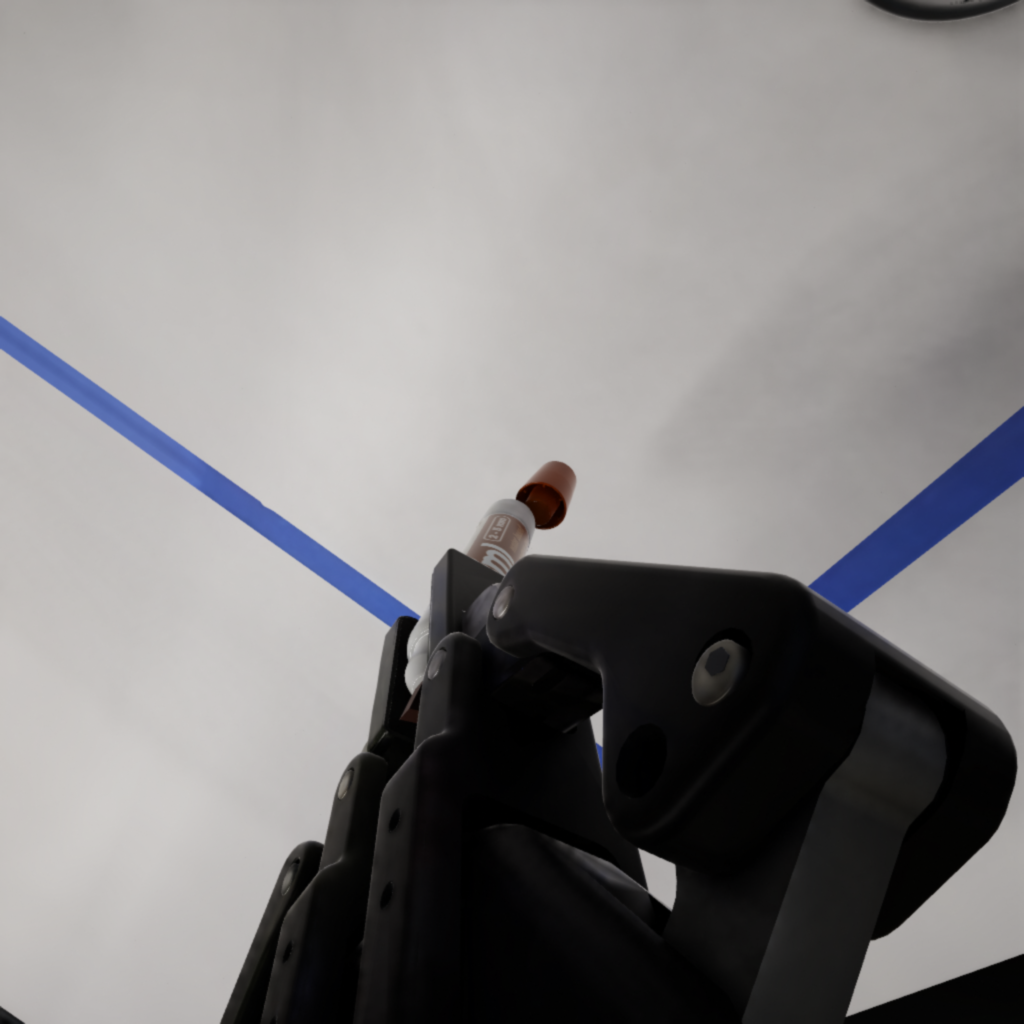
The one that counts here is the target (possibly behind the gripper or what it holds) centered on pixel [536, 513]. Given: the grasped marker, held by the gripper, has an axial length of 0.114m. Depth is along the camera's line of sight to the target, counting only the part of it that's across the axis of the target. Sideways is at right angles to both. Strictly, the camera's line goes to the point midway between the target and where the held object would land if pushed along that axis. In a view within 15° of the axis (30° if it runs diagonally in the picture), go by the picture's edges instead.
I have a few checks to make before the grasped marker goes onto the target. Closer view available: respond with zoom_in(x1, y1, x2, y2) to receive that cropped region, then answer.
zoom_in(440, 460, 580, 600)
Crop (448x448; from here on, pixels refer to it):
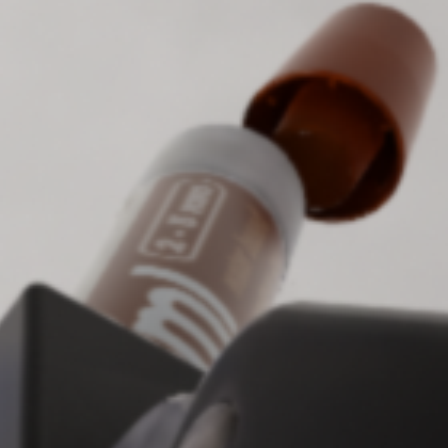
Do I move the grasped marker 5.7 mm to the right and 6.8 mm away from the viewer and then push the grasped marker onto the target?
No. That move goes the wrong way. Tilt the grasped marker's back end 3 degrees to the left and 14 degrees away from the viewer, pivoting on its leading end. Shift the grasped marker 5.7 mm to the right and 6.8 mm toward the viewer. Then push it straight on.
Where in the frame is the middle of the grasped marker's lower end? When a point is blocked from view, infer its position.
(222, 203)
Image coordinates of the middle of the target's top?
(307, 170)
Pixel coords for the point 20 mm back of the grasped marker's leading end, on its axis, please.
(192, 265)
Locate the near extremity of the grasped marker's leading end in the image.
(263, 134)
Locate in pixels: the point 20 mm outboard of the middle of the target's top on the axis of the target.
(251, 263)
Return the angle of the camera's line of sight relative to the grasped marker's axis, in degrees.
19
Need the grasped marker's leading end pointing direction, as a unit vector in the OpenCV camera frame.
[0.14, -0.28, 0.95]
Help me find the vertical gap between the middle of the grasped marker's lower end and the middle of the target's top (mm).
3.7
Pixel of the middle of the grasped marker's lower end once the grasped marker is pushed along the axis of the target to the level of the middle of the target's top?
(232, 187)
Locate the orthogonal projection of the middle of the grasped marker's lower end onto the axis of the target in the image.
(298, 186)
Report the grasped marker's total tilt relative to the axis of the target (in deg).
14
